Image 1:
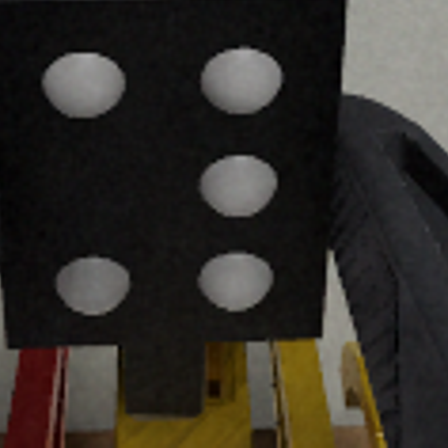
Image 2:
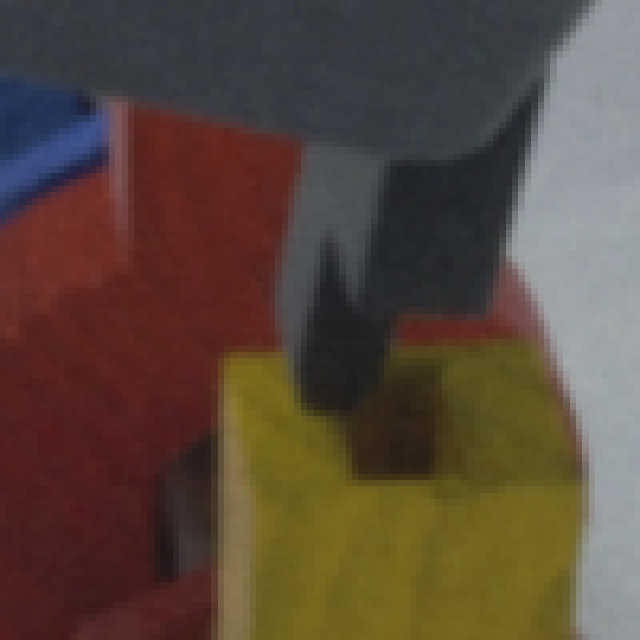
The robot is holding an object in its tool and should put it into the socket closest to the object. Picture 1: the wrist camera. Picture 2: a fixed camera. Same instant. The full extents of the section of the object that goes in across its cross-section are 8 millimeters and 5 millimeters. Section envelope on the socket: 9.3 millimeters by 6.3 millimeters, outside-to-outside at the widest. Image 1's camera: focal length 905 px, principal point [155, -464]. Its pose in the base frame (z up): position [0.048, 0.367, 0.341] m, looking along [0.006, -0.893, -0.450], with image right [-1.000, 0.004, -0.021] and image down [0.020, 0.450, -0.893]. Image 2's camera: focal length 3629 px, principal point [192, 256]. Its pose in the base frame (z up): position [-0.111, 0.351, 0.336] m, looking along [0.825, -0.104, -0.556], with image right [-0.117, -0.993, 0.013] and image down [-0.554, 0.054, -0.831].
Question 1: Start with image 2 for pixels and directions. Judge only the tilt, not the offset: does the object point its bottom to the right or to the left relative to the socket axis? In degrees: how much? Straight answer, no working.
8 deg left
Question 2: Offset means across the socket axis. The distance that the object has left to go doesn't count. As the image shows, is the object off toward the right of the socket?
No
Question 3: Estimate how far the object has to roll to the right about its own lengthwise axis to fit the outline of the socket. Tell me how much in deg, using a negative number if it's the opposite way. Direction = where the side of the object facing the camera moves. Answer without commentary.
-1
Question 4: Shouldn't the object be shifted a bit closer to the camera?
Yes
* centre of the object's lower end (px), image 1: [164, 403]
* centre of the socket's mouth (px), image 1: [181, 356]
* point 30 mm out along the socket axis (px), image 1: [179, 200]
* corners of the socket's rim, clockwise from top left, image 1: [135, 317], [225, 316], [230, 398], [134, 399]
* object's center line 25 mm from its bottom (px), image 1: [163, 233]
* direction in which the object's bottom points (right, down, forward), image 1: [0.01, 0.95, 0.32]
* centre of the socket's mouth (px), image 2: [400, 418]
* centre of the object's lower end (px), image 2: [319, 384]
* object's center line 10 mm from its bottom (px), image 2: [351, 234]
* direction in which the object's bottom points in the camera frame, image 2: [-0.15, 0.82, 0.55]
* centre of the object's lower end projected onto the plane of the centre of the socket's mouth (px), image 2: [318, 402]
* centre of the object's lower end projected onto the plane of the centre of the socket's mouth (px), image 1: [164, 408]
